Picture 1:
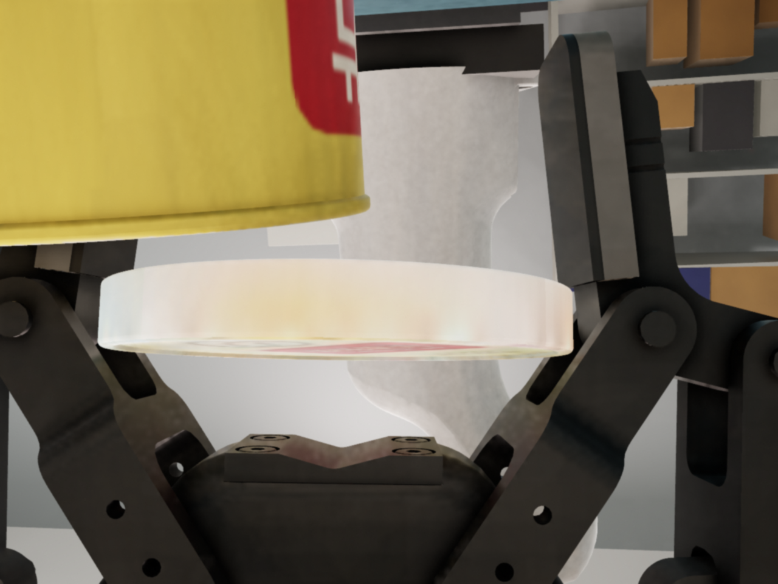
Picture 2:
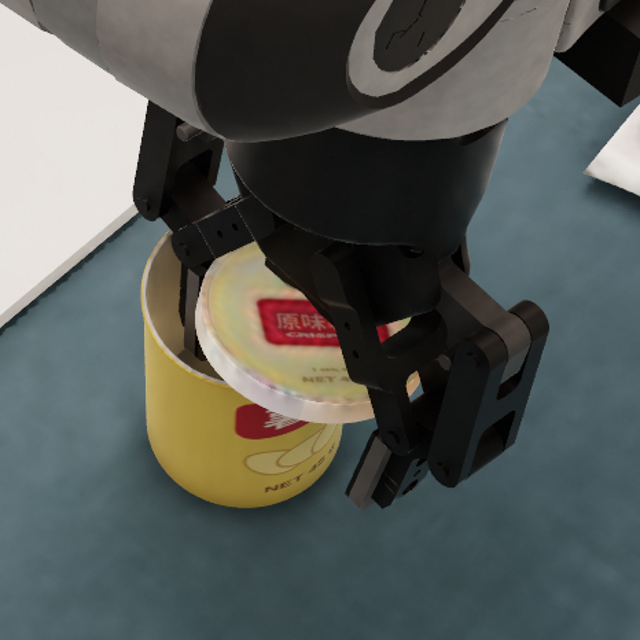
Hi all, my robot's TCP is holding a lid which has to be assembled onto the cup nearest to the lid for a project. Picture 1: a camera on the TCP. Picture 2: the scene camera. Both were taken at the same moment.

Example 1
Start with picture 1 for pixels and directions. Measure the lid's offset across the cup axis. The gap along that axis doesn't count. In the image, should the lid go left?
Yes
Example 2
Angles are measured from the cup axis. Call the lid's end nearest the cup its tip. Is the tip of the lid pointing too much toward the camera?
No
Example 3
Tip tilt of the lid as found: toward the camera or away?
As found, the tip is tilted 16° away from the camera.
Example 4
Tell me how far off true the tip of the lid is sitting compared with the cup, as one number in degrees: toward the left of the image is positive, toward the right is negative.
-7°
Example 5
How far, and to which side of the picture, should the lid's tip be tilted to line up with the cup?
7° to the left
